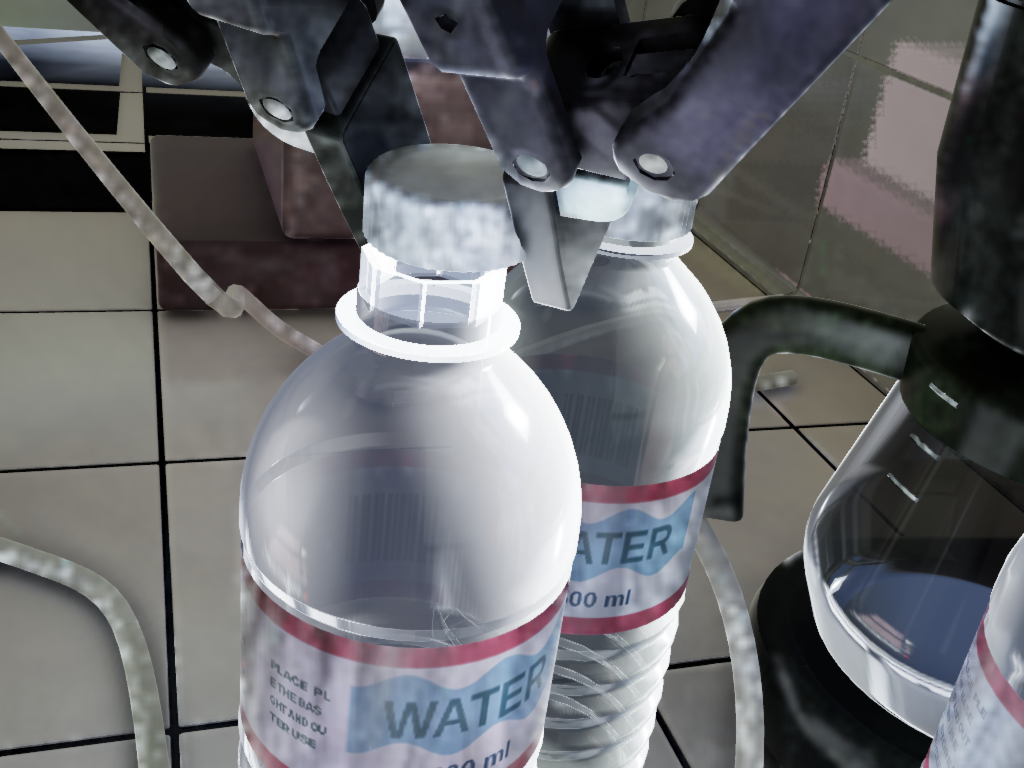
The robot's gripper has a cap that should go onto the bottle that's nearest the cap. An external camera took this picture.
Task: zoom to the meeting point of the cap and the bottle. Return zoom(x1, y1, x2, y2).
zoom(320, 40, 670, 390)
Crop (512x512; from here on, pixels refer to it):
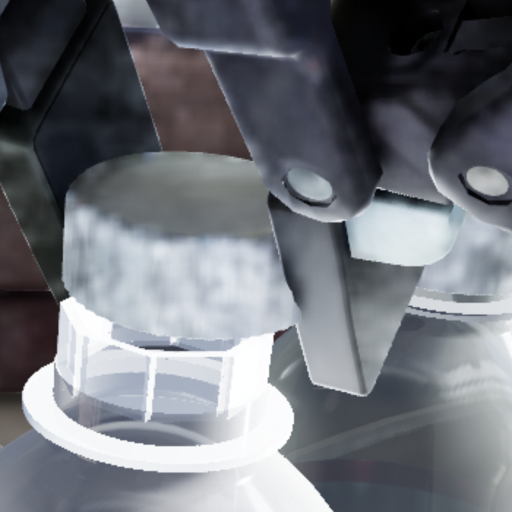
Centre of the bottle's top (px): [167, 316]
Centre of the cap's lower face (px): [192, 285]
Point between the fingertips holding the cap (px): [245, 291]
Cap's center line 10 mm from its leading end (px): [198, 203]
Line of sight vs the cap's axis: 67 degrees
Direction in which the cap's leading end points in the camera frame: [-0.10, 0.85, 0.51]
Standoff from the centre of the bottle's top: 3.1 mm
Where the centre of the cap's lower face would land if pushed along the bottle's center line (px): [190, 310]
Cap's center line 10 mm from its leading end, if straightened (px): [200, 201]
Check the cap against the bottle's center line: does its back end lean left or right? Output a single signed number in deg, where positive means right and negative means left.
-1
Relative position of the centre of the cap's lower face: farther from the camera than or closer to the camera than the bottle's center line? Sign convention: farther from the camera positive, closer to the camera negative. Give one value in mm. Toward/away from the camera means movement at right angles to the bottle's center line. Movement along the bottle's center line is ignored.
2.7
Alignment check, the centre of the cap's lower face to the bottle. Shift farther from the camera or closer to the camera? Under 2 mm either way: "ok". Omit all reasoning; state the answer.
Closer
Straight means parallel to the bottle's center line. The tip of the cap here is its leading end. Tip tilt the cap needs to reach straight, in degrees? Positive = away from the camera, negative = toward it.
-3°
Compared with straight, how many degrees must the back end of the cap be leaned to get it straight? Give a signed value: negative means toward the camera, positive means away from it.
+3°
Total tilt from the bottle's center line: 3 degrees
